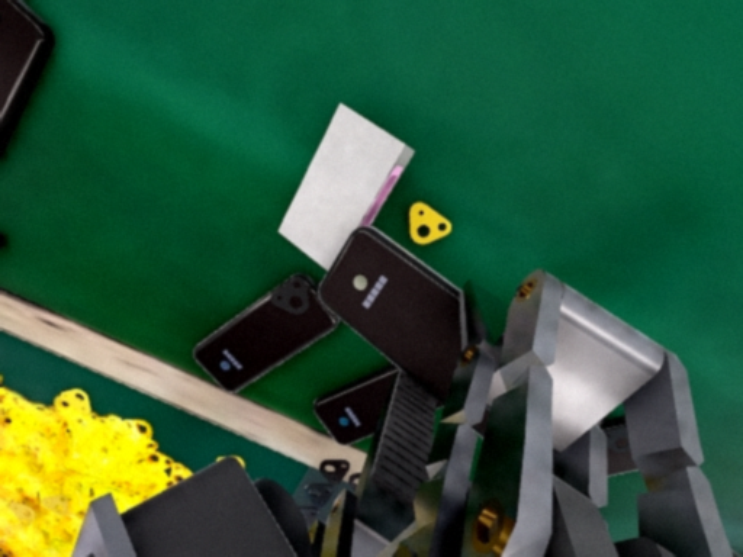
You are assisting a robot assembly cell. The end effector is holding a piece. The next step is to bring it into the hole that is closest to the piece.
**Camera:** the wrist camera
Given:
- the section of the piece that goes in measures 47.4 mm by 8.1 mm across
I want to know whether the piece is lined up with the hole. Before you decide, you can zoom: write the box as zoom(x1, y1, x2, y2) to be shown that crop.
zoom(200, 90, 510, 400)
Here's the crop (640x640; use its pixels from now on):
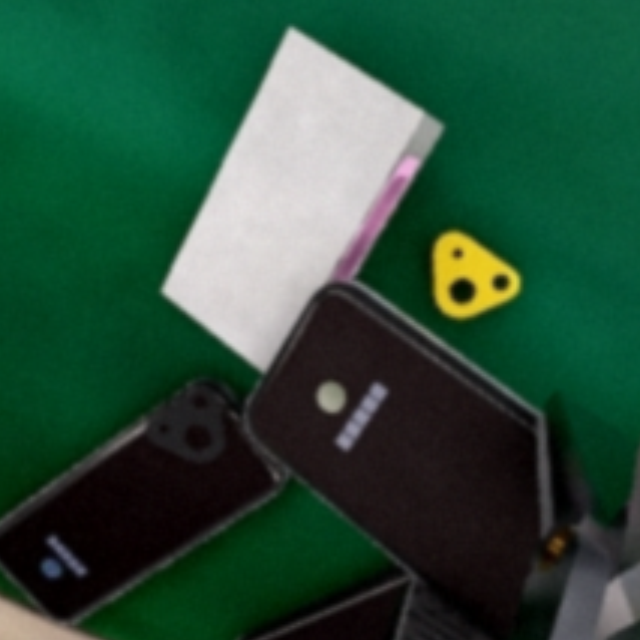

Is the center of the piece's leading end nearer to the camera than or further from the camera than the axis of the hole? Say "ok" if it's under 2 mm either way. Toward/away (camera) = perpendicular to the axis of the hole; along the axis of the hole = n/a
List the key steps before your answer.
Leading end at [282, 348], hole at [350, 263]
Gap along the axis ≈ 1.2 mm
Pushed straight in, it lands at [279, 345]
Its miss has a component of 8.0 px nearer to the camera
Scale that way ≈ 1.36 px/mm
Offset = 8.0 / 1.36 = 5.9 mm
So: Nearer

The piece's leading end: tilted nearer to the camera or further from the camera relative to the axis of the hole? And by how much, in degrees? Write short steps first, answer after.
If it were straight, the piece would be seen about 71° from end-on
It's seen about 69° from end-on
Its tail end leans 71 - 69 = 2° nearer to the camera, so its leading end points further from the camera
So: Further, 2°

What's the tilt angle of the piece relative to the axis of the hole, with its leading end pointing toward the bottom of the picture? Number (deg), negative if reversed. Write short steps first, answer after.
Leading end at [282, 348]
50 mm back along its center line: [446, 475]
If it were straight, that would be at [446, 475]
The difference has a component of 0.0 px toward the bottom of the picture
At about 4.37 px/mm, that's 0.0 / 4.37 = 0.0 mm
Its tail end leans asin(0.0 / 50) = 0° that way
So: 0

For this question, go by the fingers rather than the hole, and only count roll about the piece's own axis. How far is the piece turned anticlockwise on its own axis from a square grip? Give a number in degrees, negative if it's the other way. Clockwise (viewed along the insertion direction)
-4

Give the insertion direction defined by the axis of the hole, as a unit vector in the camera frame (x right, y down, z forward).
[-0.77, -0.60, 0.22]

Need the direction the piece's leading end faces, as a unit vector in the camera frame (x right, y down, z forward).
[-0.77, -0.59, 0.24]

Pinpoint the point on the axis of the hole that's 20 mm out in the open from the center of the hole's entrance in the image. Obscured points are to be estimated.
[413, 308]

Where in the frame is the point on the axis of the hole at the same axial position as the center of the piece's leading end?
[354, 265]
